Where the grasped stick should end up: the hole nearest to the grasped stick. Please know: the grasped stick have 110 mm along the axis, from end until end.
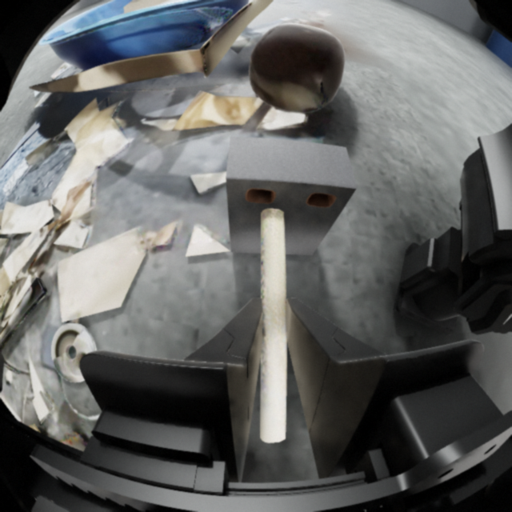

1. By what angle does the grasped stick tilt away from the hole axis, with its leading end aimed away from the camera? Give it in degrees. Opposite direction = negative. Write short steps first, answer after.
If it were straight, the grasped stick would be seen about 58° from end-on
It's seen about 64° from end-on
Its tail end leans 64 - 58 = 6° away from the camera, so its leading end points toward the camera
So: -6
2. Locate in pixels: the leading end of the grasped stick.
(272, 211)
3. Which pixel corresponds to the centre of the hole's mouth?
(260, 196)
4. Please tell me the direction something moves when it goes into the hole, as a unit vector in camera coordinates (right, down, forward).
[0.01, -0.93, 0.37]
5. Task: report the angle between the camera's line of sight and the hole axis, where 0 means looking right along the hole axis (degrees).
54°
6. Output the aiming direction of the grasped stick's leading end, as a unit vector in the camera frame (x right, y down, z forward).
[0.00, -0.96, 0.28]
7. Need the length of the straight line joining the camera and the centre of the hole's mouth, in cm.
13.0 cm
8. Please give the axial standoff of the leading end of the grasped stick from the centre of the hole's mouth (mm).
8.1 mm
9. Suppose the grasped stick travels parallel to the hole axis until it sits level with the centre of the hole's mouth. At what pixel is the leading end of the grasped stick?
(271, 198)
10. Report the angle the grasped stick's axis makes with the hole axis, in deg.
6°
